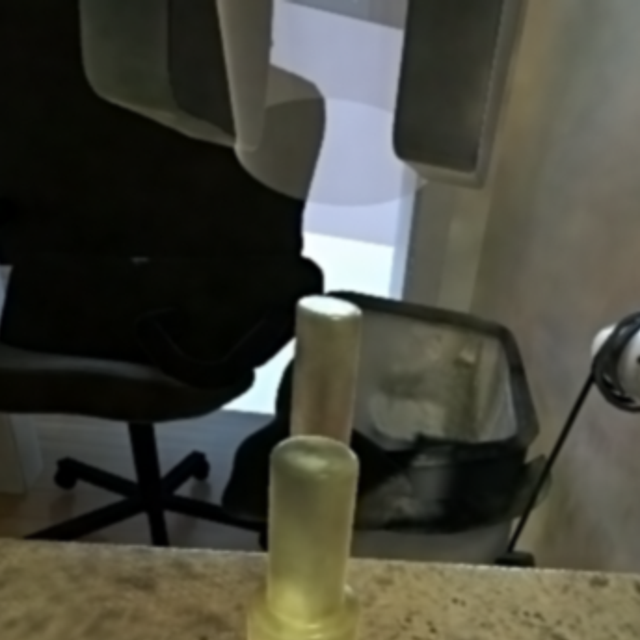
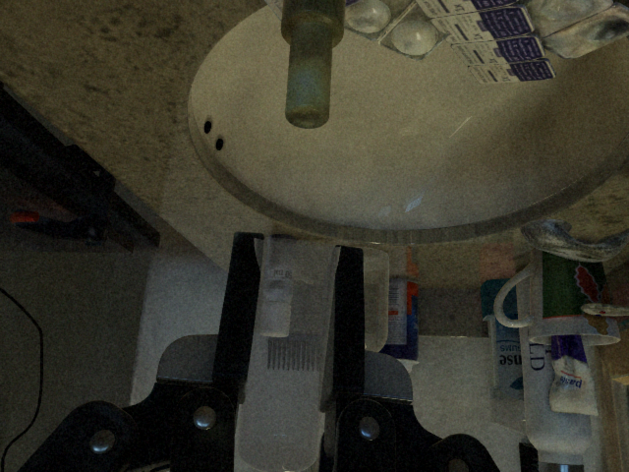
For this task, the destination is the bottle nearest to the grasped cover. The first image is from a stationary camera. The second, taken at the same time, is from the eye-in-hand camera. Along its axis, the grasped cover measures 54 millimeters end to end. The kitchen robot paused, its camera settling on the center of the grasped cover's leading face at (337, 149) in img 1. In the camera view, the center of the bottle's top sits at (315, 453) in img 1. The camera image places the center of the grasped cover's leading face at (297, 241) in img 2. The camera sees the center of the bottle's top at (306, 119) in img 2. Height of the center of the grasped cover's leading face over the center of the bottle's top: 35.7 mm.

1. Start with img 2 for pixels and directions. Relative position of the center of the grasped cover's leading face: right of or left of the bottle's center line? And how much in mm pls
Left, 0.2 mm

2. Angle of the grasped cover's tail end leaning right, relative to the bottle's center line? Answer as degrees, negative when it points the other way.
-2

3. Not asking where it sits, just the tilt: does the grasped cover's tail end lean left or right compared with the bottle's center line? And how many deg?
Left, 2°

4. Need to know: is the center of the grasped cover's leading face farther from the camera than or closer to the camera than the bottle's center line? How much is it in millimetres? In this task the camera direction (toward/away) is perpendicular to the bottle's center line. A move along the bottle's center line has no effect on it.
Closer, 2.7 mm

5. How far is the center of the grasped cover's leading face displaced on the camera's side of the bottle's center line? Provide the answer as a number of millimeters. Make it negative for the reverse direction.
2.7

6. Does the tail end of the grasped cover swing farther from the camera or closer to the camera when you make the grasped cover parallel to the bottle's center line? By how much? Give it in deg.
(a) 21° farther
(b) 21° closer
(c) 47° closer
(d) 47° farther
b

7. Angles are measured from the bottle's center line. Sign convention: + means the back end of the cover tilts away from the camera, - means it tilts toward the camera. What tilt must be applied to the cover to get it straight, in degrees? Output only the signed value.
-21
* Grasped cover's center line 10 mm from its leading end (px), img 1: (334, 38)
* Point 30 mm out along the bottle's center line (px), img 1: (330, 212)
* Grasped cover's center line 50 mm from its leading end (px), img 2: (277, 441)
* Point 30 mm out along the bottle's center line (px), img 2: (299, 223)
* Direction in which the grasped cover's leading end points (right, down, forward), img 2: [0.10, -0.99, -0.04]
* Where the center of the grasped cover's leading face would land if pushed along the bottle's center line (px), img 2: (306, 114)
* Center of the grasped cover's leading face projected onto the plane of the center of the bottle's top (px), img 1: (318, 444)
